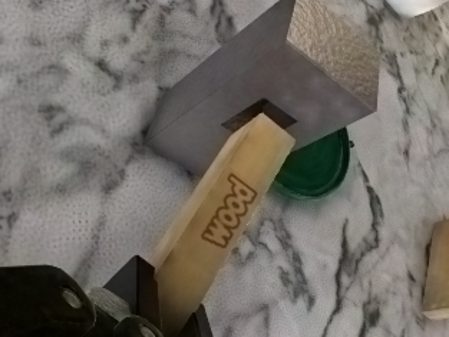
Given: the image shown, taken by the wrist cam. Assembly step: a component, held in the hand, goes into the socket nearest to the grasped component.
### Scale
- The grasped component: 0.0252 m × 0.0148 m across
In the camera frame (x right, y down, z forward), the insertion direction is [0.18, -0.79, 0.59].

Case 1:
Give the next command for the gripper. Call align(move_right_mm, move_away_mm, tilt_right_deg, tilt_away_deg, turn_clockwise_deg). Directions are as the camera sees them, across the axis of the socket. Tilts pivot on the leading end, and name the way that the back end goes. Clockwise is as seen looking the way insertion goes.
align(-2.7, 14.9, 16, -3, 9)
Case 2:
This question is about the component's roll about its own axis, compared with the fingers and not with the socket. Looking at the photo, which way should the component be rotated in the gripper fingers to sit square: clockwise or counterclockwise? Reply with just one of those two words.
clockwise
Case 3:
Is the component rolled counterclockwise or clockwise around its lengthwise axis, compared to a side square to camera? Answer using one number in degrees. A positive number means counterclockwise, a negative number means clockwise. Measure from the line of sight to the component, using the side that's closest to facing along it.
-12.7
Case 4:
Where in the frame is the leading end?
(262, 137)
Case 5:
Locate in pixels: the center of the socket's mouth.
(258, 123)
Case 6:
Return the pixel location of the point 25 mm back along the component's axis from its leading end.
(225, 195)
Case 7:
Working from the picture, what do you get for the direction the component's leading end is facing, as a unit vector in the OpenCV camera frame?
[0.45, -0.72, 0.53]
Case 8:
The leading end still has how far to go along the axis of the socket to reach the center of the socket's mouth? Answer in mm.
16 mm
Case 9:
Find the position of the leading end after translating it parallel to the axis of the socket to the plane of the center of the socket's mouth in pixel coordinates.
(271, 101)
